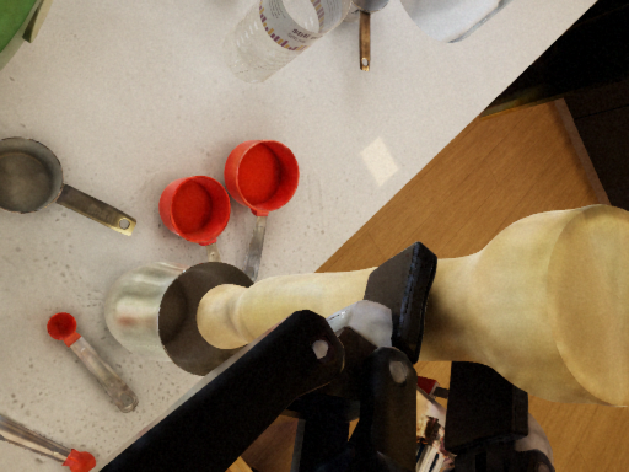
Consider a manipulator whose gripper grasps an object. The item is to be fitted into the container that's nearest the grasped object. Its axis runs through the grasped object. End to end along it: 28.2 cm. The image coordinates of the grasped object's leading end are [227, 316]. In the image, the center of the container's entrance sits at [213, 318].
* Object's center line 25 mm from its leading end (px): [238, 315]
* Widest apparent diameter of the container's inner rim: 113 px
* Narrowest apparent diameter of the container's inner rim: 102 px
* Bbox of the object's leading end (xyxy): [196, 284, 257, 348]
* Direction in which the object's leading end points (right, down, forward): [-0.41, 0.14, 0.90]
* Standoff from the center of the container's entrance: 26.0 mm
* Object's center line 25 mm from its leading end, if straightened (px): [244, 318]
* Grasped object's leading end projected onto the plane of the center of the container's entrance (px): [212, 314]
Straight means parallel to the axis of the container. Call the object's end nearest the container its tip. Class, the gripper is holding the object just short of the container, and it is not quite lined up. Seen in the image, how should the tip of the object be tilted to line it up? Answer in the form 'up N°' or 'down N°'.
up 3°
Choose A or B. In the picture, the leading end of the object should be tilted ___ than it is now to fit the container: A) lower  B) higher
B
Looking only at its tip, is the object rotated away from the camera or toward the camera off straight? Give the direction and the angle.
Away from the camera, 10°
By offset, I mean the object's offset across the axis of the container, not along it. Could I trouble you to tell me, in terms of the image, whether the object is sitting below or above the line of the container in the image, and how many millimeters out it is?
Above, 2.9 mm
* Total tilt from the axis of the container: 10 degrees
